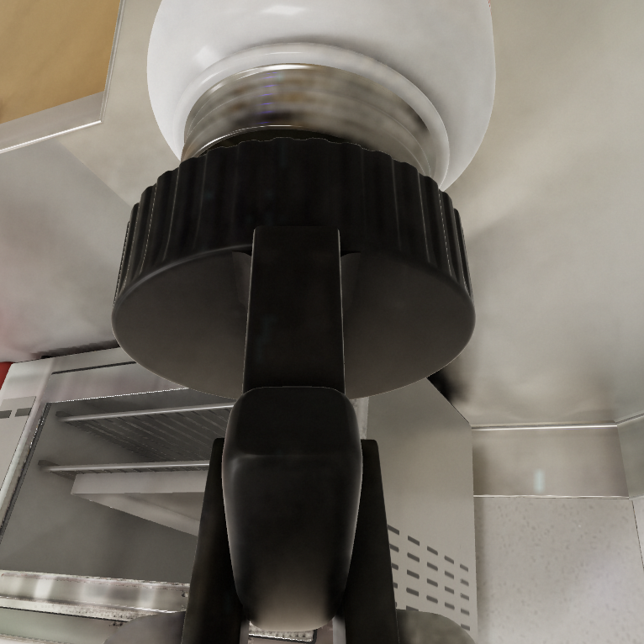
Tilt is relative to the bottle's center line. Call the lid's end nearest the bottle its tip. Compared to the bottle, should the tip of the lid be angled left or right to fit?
Right.
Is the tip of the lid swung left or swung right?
It's swung left.
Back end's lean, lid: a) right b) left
a
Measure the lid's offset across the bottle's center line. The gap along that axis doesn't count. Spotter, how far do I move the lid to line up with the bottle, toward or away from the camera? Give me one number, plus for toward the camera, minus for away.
-5 mm
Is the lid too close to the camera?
Yes.
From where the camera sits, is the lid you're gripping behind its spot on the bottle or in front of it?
In front
